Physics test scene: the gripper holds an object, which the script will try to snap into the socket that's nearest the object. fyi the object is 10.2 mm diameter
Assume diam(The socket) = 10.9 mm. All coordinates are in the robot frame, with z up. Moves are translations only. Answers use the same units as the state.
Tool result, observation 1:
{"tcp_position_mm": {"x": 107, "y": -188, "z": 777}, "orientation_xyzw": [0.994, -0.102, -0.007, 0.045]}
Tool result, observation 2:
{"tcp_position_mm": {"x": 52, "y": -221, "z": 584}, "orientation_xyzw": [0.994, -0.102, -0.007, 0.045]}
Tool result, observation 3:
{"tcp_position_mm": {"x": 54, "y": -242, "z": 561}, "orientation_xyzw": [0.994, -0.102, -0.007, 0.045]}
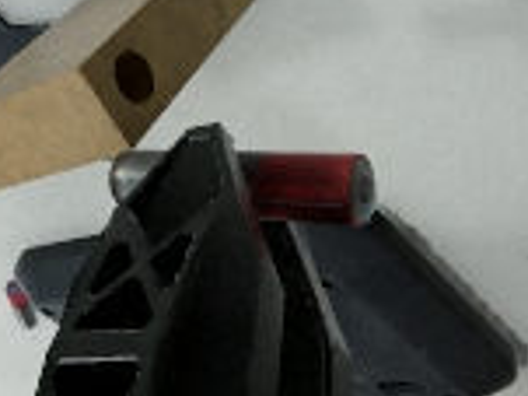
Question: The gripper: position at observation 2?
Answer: {"x": 52, "y": -221, "z": 584}
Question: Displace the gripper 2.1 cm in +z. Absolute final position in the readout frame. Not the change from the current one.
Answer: {"x": 54, "y": -242, "z": 582}
